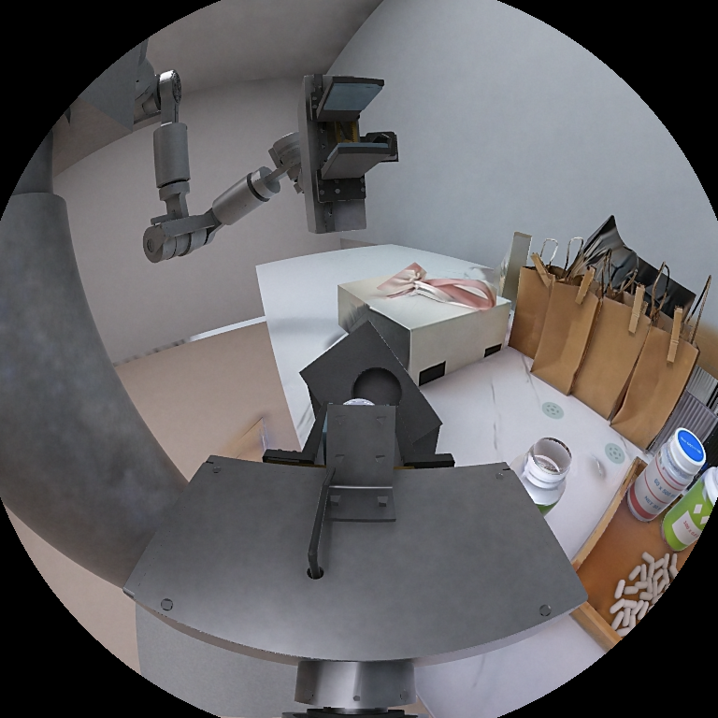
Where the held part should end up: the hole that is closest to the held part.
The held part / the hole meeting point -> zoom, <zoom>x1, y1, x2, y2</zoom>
<zoom>280, 350, 450, 520</zoom>
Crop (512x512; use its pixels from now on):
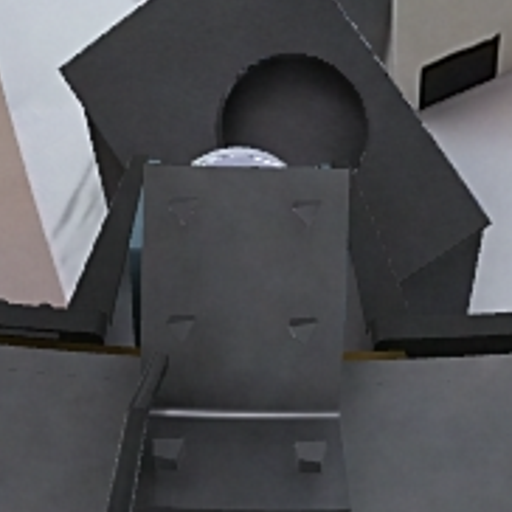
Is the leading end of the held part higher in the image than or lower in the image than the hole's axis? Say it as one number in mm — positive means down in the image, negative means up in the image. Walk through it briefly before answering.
Leading end at (237, 219), hole at (290, 130)
Gap along the axis ≈ 7.3 mm
Pushed straight in, it lands at (242, 213)
Its miss has a component of 85.2 px down in the image
Scale that way ≈ 3.73 px/mm
Offset = 85.2 / 3.73 = 22.8 mm
So: 22.8
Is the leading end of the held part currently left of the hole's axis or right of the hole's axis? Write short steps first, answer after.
Leading end at (237, 219), hole at (290, 130)
Gap along the axis ≈ 7.3 mm
Pushed straight in, it lands at (242, 213)
Its miss has a component of 47.6 px left
Scale that way ≈ 3.76 px/mm
Offset = 47.6 / 3.76 = 12.7 mm
So: Left
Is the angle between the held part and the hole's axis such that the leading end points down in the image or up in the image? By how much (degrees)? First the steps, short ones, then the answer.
Leading end at (237, 219)
10 mm back along its center line: (238, 229)
If it were straight, that would be at (230, 228)
The difference has a component of 0.7 px down in the image
At about 3.92 px/mm, that's 0.7 / 3.92 = 0.2 mm
Its rear end leans asin(0.2 / 10) = 1° that way, so its leading end points up in the image
So: Up, 1 deg
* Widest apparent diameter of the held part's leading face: 148 px
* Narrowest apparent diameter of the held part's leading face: 141 px
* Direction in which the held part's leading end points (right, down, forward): [-0.01, 0.00, 1.00]
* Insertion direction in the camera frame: [0.18, 0.01, 0.98]
